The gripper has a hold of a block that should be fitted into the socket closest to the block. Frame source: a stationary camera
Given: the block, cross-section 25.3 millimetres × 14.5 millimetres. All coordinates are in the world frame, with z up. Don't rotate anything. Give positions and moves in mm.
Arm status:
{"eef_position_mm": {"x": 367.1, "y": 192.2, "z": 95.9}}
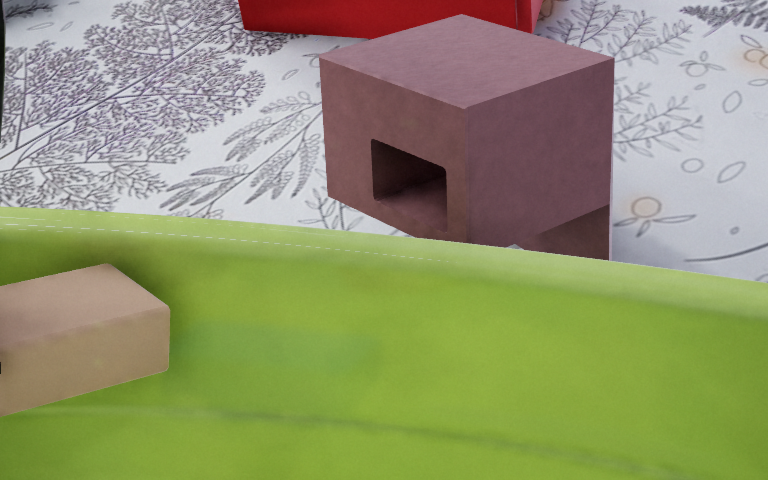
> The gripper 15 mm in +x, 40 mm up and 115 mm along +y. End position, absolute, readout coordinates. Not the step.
{"x": 382.1, "y": 307.2, "z": 135.9}
